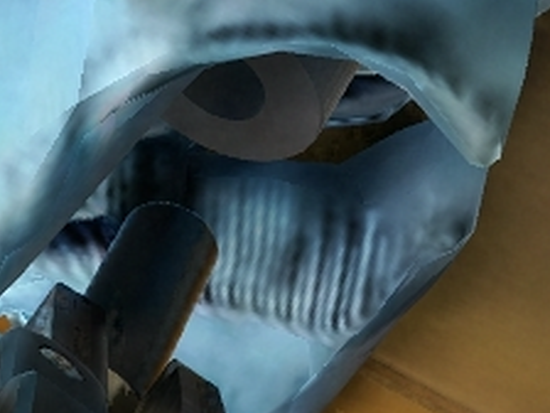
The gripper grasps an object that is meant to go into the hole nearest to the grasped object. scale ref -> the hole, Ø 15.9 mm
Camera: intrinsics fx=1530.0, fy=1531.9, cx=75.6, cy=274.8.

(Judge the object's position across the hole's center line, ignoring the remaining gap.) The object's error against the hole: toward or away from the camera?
Toward
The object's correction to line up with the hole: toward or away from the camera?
Away
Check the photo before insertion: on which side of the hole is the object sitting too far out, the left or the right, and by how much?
The right, 6.8 mm
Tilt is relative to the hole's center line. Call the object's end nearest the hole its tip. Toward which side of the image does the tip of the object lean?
Left
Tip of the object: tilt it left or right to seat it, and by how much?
Right by 3°
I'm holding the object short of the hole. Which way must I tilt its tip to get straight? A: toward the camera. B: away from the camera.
A
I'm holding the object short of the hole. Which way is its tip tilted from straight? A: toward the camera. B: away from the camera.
B
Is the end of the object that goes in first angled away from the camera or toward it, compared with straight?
away
